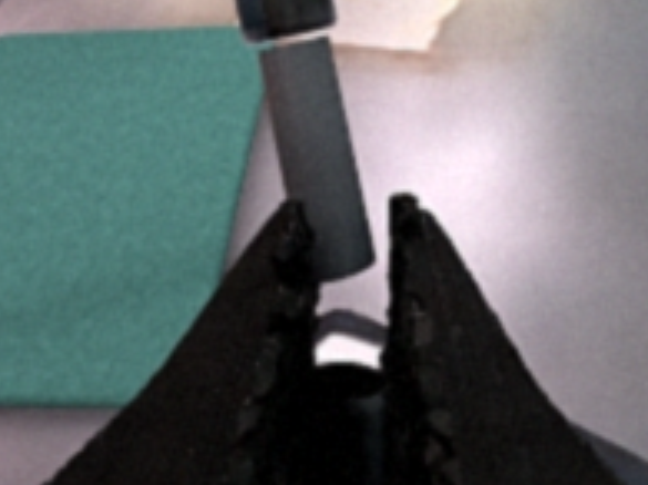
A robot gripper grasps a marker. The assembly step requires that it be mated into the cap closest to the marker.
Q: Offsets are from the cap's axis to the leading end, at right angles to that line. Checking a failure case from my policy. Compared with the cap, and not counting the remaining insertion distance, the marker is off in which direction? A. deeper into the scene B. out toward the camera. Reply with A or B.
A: B
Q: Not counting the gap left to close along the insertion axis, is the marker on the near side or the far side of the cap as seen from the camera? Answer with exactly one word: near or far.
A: near
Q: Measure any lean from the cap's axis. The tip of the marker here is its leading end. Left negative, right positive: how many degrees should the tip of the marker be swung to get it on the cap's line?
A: -15°
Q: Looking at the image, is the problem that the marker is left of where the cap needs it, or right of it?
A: It's left of it.
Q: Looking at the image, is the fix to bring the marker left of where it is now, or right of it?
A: The fix is to bring it right.
